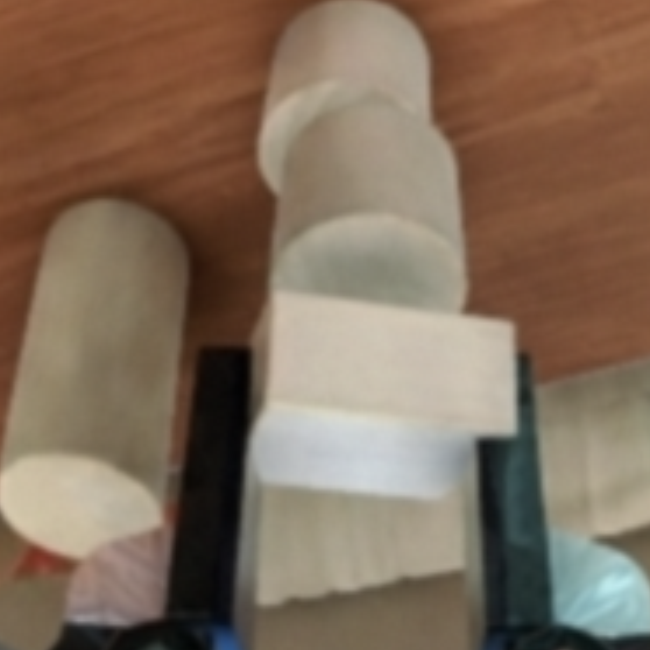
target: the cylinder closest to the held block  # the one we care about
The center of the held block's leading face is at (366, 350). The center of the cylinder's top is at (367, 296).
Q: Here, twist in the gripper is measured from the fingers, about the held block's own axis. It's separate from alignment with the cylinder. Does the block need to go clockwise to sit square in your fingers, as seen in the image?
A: No
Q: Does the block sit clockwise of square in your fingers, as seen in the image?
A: Yes
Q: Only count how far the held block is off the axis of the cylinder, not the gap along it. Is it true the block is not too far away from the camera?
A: Yes
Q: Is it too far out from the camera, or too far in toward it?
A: Too far in toward the camera, 7 mm.
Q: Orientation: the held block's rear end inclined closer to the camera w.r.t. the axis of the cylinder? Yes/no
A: no
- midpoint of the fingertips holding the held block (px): (363, 391)
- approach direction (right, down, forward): [-0.04, -0.61, 0.79]
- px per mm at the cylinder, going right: 7.0
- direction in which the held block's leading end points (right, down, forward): [-0.01, -0.87, 0.50]
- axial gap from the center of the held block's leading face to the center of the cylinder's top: 18 mm
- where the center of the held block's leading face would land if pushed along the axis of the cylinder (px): (368, 259)
